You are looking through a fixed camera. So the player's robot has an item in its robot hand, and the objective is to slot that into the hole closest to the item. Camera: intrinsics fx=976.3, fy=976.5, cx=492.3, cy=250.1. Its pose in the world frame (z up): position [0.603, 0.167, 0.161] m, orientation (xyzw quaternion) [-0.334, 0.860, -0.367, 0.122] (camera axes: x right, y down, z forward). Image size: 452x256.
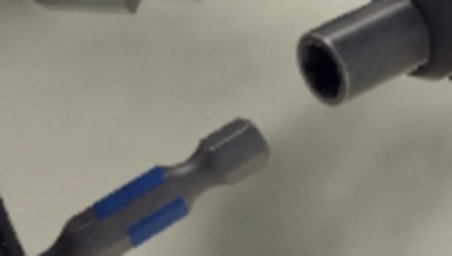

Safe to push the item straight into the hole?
Not yet. Swing the item's tail end 5° up in the image and 18° towards the camera, pivoting on its leading end. Move the item 4 mm up in the image and 9 mm towards the camera. Then slide it straight in.

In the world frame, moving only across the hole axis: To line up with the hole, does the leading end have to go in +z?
Yes

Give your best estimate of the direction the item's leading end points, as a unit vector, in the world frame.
[-0.18, -0.96, 0.22]

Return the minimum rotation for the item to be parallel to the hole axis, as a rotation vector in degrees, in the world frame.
[15, 0, 11]
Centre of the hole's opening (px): (321, 71)
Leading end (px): (259, 136)
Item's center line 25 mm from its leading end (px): (88, 242)
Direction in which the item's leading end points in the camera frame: [0.78, -0.55, 0.29]
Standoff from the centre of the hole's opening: 8 mm
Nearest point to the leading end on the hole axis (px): (274, 94)
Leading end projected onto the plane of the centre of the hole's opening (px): (304, 113)
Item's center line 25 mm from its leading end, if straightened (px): (87, 224)
